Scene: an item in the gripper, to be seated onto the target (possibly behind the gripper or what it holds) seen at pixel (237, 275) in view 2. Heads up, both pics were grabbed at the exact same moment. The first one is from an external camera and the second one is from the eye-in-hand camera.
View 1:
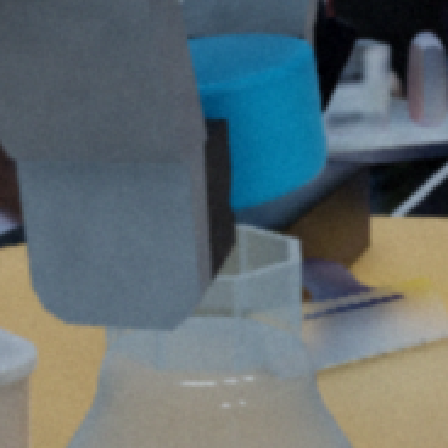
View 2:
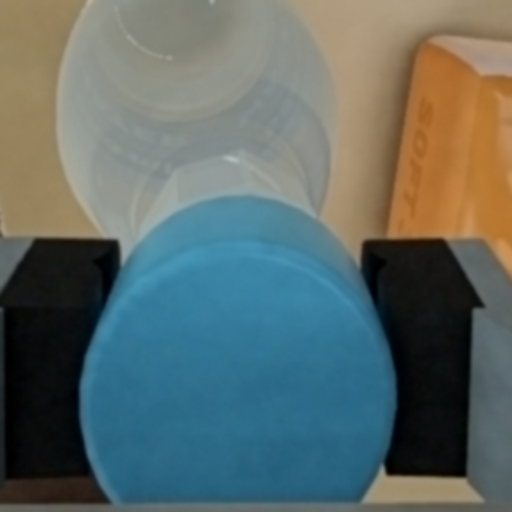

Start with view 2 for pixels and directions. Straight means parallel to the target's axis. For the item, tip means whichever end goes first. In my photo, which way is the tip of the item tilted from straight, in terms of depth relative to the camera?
Away from the camera

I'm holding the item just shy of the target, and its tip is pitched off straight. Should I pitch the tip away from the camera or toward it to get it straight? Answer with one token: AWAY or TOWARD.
TOWARD

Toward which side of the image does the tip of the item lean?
Right

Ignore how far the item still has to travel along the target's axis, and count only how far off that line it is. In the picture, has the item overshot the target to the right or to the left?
It has overshot to the left.
